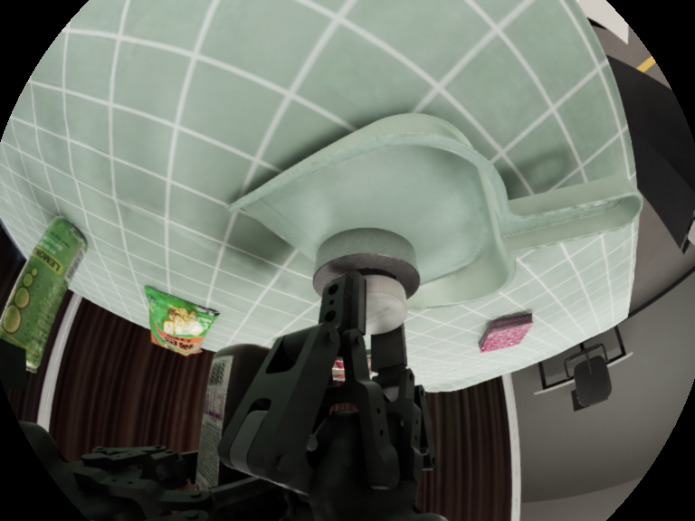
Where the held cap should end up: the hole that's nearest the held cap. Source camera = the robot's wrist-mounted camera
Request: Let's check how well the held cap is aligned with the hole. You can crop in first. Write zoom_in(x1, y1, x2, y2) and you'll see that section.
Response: zoom_in(300, 200, 430, 330)
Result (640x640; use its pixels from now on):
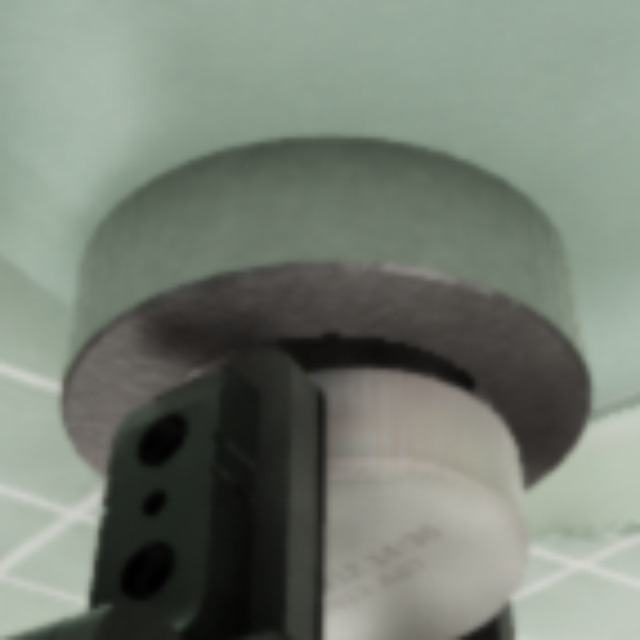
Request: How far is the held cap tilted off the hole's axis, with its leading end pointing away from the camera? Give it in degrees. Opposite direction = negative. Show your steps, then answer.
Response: Leading end at (355, 477)
10 mm back along its center line: (357, 541)
If it were straight, that would be at (356, 548)
The difference has a component of 5.7 px nearer to the camera
At about 3.51 px/mm, that's 5.7 / 3.51 = 1.6 mm
Its tail end leans asin(1.6 / 10) = 9° that way, so its leading end points further from the camera
=> +9
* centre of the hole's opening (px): (326, 430)
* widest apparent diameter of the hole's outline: 331 px
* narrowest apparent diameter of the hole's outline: 170 px
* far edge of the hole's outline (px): (329, 505)
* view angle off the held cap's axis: 52°
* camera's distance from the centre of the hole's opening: 16.2 cm
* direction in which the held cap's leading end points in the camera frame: [0.04, -0.69, 0.72]
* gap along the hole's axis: 7.2 mm
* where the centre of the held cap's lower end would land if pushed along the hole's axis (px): (353, 428)
